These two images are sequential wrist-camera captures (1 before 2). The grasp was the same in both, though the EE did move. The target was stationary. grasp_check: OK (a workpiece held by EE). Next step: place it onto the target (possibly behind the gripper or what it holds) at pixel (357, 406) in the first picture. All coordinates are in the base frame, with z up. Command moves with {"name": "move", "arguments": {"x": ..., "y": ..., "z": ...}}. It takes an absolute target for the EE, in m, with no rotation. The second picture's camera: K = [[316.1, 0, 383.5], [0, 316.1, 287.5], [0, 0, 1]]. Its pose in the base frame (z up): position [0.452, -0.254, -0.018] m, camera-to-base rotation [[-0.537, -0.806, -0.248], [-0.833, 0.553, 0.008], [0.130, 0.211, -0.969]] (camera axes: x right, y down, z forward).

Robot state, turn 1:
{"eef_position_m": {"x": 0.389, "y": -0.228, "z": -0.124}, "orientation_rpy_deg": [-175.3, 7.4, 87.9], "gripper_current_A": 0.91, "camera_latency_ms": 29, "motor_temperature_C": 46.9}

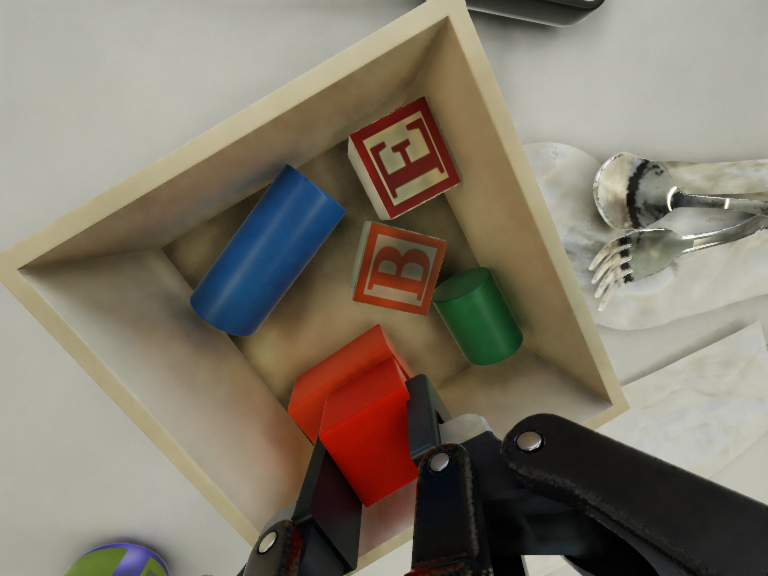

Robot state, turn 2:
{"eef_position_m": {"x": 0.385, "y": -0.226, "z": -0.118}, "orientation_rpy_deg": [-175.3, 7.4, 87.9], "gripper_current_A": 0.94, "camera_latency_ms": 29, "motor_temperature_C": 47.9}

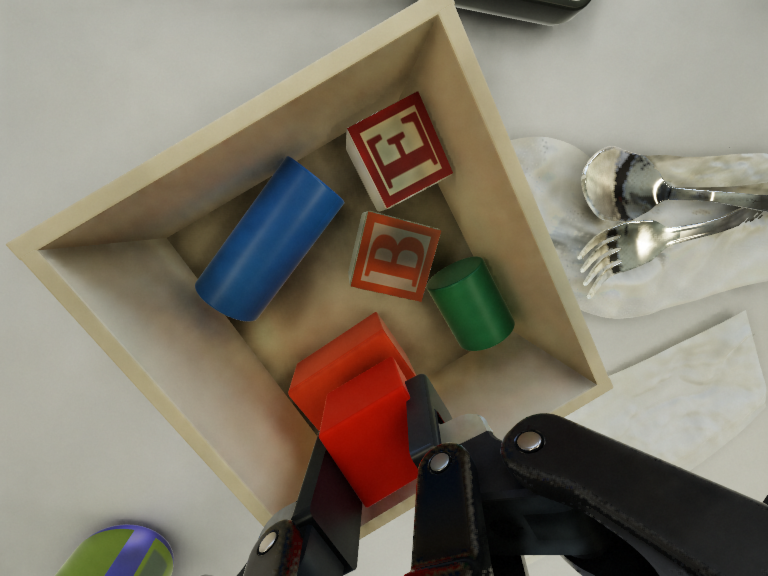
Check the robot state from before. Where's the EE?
{"x": 0.385, "y": -0.226, "z": -0.118}
